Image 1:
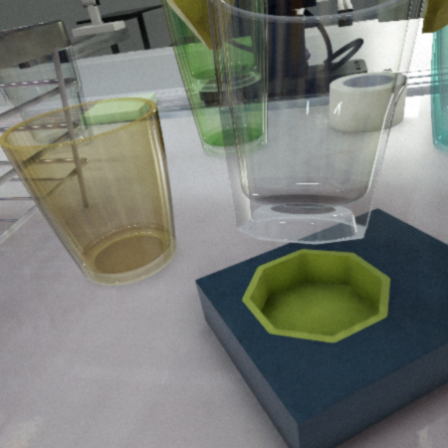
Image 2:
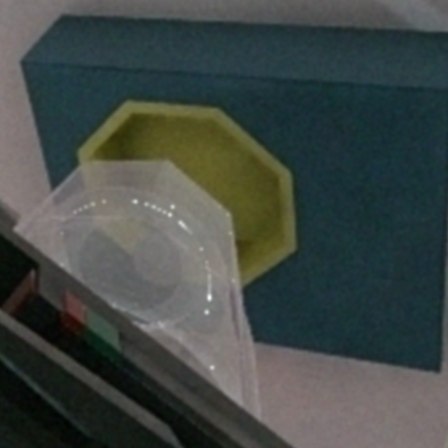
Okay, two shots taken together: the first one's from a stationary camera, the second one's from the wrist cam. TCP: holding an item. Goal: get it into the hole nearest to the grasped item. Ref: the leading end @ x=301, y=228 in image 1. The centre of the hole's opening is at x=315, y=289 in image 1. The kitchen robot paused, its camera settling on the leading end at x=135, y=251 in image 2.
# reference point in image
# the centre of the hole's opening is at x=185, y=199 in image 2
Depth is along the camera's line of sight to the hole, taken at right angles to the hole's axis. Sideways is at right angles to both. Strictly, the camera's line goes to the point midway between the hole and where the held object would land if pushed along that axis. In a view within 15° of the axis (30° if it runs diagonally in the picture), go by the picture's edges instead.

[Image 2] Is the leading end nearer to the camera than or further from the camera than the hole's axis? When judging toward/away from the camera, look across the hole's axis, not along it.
nearer
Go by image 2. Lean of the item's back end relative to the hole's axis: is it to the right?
yes
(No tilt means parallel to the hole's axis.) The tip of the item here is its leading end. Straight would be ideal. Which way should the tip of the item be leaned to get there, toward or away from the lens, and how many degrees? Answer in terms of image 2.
Toward the lens, 18.6°
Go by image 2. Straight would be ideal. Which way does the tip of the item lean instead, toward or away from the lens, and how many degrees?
Away from the lens, 18.6°
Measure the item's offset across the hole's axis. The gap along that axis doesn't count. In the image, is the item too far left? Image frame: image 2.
Yes
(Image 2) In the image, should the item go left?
No
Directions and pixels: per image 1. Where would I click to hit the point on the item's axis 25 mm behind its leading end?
x=305, y=155
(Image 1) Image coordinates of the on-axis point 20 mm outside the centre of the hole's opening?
x=314, y=246
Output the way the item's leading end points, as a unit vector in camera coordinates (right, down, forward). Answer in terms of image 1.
[0.00, 0.94, 0.34]
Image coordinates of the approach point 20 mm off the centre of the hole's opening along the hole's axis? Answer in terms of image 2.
x=156, y=251
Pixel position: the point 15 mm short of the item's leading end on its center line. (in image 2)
x=123, y=283
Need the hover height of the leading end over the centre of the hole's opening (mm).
26.1 mm
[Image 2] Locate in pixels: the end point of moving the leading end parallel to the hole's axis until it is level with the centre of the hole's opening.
x=174, y=183
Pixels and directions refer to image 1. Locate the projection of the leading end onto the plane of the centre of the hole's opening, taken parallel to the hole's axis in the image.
x=304, y=285
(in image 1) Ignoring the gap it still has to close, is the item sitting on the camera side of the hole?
No
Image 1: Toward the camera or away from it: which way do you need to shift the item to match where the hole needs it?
Toward
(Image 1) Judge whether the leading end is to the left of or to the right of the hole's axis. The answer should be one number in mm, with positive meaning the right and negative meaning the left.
-4.3
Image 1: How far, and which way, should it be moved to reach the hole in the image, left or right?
4.3 mm right
